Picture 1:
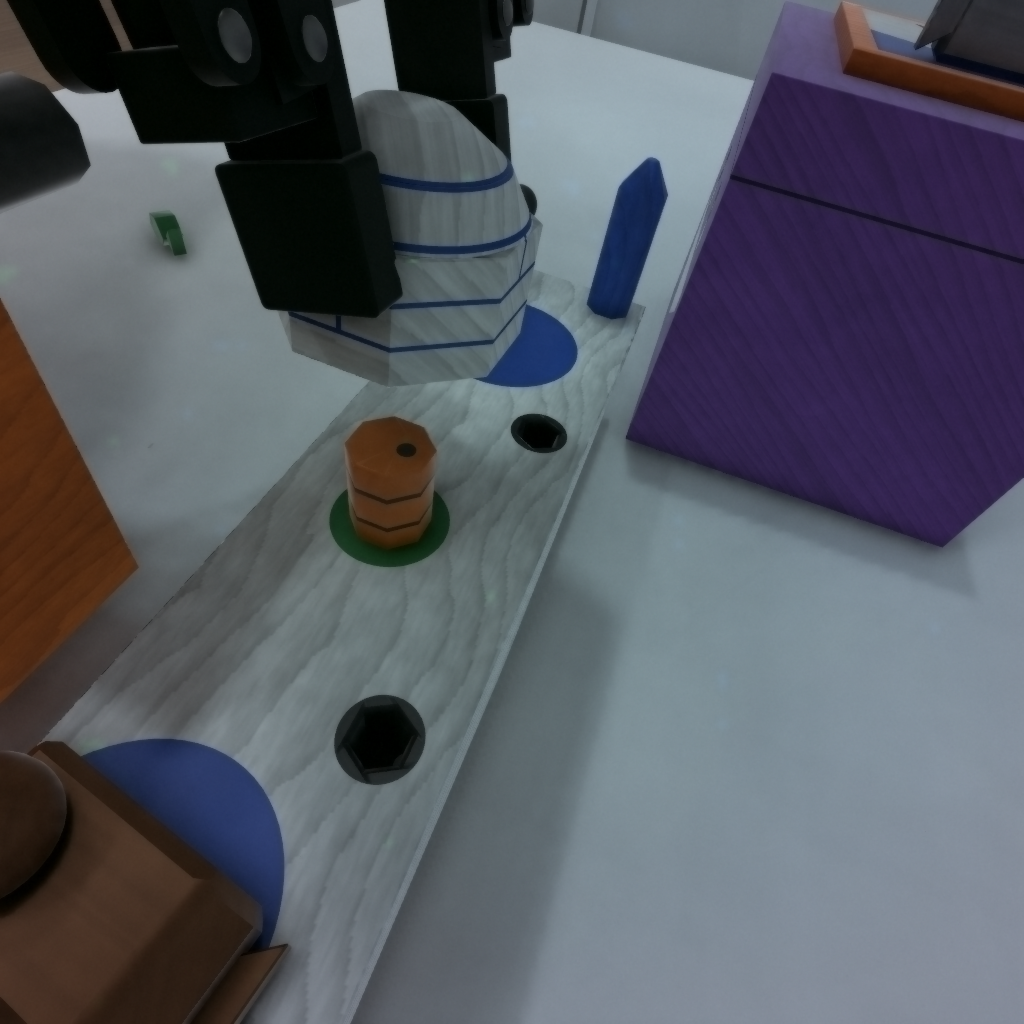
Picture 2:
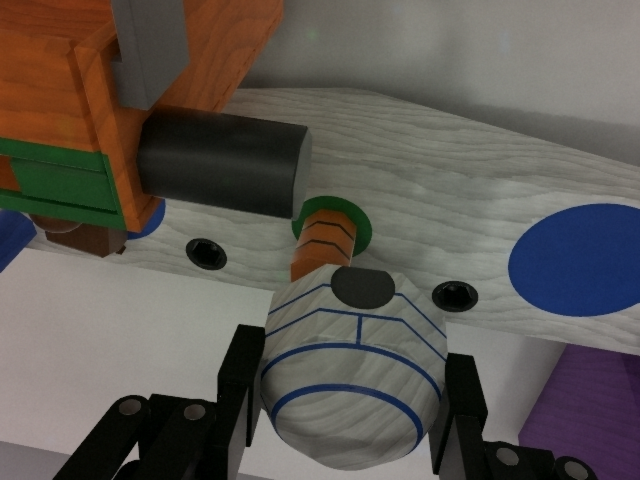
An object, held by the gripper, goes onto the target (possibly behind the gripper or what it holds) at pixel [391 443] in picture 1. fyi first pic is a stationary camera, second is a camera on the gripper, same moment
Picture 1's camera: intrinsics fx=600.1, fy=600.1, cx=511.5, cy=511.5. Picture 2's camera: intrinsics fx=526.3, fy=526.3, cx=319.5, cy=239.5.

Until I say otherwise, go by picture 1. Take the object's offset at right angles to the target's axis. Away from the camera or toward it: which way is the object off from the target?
away

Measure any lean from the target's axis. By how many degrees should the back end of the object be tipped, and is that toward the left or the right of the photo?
2.2°, toward the left.

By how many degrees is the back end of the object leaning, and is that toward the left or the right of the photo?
2.2°, toward the right.

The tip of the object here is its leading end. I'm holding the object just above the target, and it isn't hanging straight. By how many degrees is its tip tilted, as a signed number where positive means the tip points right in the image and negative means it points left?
-2.2°

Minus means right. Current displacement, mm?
-1.3 mm

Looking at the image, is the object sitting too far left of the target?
No

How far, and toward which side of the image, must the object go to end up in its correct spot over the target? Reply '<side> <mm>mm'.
left 1.3mm

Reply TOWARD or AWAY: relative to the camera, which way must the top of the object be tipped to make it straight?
TOWARD

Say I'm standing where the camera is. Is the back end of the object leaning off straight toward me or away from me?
Away

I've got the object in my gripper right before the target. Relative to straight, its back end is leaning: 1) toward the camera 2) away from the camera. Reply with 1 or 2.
2
